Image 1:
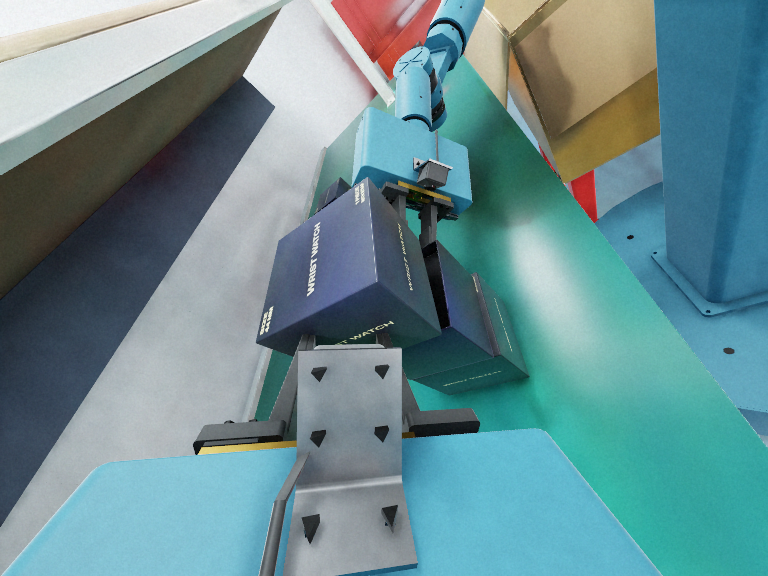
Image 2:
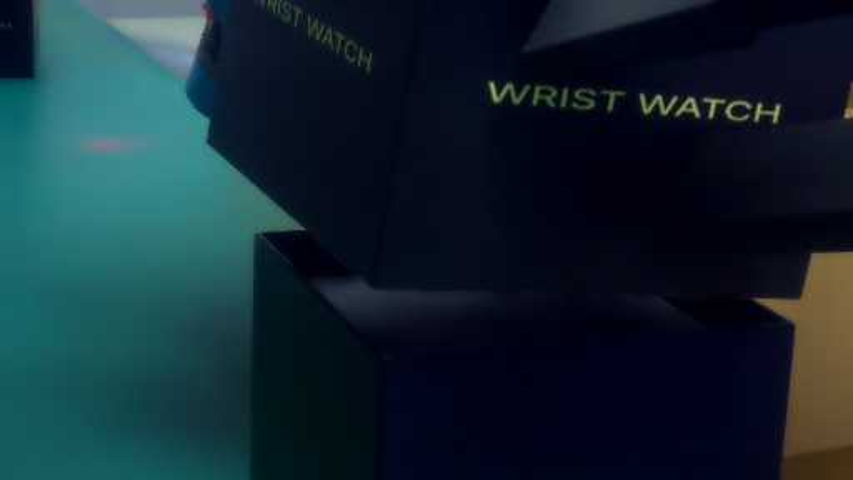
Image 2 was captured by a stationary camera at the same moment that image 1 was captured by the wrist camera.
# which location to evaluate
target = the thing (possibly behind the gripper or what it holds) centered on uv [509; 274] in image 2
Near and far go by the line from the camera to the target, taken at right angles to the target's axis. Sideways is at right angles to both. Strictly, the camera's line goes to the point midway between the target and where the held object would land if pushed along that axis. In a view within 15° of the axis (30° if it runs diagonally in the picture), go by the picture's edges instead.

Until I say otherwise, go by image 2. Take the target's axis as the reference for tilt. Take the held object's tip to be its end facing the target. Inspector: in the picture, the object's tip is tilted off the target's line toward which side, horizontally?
Left
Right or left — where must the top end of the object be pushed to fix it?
It must be pushed to the left.
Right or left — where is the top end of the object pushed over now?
It is pushed over to the right.
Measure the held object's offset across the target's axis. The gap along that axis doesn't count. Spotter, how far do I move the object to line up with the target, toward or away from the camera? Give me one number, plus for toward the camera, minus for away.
-11.8 mm
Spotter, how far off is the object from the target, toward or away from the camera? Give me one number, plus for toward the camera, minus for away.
+11.8 mm
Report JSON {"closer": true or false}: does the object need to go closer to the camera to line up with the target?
{"closer": false}
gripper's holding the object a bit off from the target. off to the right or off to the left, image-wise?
to the left
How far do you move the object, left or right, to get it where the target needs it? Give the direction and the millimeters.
4.7 mm right
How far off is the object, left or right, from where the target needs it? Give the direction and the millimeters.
4.7 mm left
